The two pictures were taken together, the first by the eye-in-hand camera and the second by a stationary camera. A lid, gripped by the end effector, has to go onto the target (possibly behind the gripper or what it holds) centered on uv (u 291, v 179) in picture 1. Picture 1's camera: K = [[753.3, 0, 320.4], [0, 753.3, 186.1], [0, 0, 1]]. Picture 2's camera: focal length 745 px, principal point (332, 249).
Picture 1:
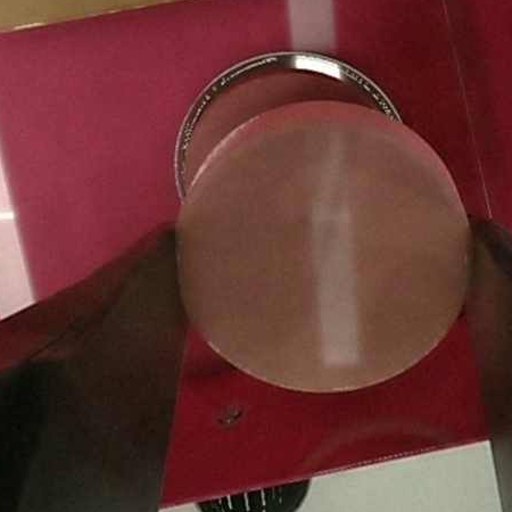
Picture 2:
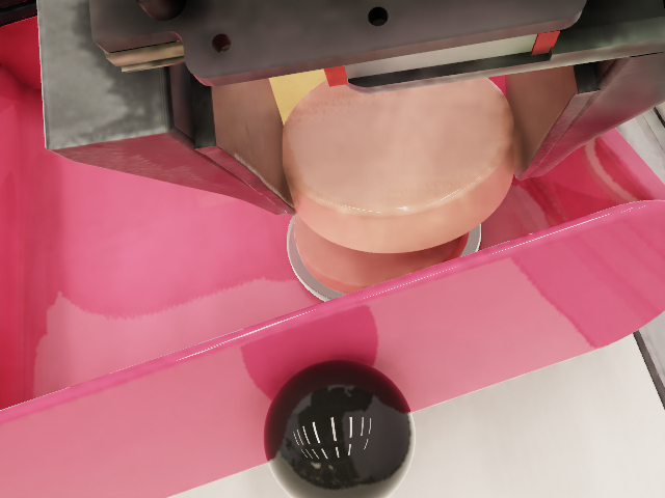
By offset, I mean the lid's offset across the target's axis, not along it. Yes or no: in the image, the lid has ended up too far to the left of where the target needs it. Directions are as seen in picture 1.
No

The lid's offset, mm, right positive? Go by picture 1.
7.5 mm

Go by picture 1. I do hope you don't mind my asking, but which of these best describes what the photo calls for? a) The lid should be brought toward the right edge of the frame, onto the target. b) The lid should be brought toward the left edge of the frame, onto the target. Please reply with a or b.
b

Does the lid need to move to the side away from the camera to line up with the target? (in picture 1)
No

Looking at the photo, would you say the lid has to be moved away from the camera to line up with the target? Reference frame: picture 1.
No
